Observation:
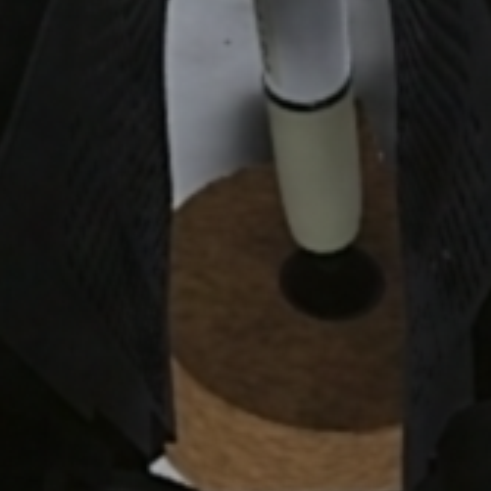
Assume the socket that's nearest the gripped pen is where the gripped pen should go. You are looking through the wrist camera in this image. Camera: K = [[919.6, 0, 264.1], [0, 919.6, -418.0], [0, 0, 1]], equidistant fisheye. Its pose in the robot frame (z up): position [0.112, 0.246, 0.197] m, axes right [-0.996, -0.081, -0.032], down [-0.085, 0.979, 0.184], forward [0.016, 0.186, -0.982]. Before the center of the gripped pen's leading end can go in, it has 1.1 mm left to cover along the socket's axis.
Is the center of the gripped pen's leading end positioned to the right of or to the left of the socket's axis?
left
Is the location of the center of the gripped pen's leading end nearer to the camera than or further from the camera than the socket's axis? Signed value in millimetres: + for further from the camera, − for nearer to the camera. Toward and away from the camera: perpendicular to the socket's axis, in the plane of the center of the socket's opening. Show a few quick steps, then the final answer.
Leading end at (330, 264), socket at (332, 280)
Gap along the axis ≈ 1.1 mm
Pushed straight in, it lands at (329, 268)
Its miss has a component of 11.5 px further from the camera
Scale that way ≈ 4.4 px/mm
Offset = 11.5 / 4.4 = 2.6 mm
Answer: 2.6
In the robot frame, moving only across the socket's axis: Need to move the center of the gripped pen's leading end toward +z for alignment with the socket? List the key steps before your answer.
Move to the right ≈ 1.0 mm, along [-0.98, 0.00, 0.19]
Move further from the camera ≈ -2.6 mm, along [-0.19, 0.00, -0.98]
z: 1.0 × 0.19 + -2.6 × -0.98 = 2.7 mm
Answer: yes
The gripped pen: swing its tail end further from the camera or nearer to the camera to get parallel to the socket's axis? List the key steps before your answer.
If it were straight, the gripped pen would be seen about 38° from end-on
It's seen about 28° from end-on
Its tail end leans 38 - 28 = 10° nearer to the camera, so its leading end points further from the camera
Answer: further
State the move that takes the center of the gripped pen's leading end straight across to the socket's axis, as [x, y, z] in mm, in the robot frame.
[-0.5, 0.0, 2.8]
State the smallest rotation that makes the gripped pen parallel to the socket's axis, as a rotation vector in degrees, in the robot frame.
[9, 0, -10]
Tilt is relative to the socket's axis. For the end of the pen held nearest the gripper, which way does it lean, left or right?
left
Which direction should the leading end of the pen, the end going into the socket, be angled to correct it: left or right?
left
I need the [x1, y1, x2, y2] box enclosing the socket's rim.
[286, 247, 378, 315]
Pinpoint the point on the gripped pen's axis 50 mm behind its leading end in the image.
(309, 96)
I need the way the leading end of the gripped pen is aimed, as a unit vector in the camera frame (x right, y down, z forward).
[0.10, 0.94, 0.34]
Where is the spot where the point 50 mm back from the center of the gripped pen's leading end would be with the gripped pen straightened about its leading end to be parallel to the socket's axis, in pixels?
(373, 53)
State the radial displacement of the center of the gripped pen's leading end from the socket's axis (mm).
2.8 mm
